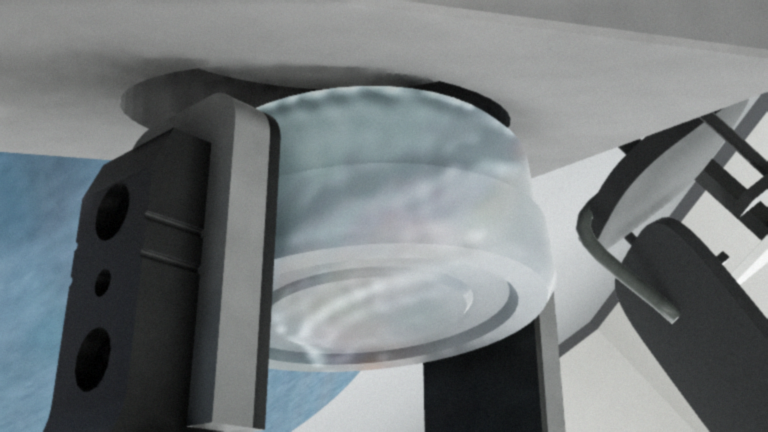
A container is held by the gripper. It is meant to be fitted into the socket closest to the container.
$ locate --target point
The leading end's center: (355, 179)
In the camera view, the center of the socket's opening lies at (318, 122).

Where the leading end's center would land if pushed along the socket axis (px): (356, 123)
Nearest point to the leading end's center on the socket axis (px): (316, 178)
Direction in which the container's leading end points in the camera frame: [-0.08, -0.89, 0.44]
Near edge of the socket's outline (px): (314, 64)
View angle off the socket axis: 76°
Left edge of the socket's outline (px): (124, 114)
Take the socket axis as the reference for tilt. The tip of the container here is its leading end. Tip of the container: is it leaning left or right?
Left.
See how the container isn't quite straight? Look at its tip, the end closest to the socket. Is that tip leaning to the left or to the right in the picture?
Left
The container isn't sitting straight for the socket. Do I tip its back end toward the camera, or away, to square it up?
Away
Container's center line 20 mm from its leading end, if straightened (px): (350, 314)
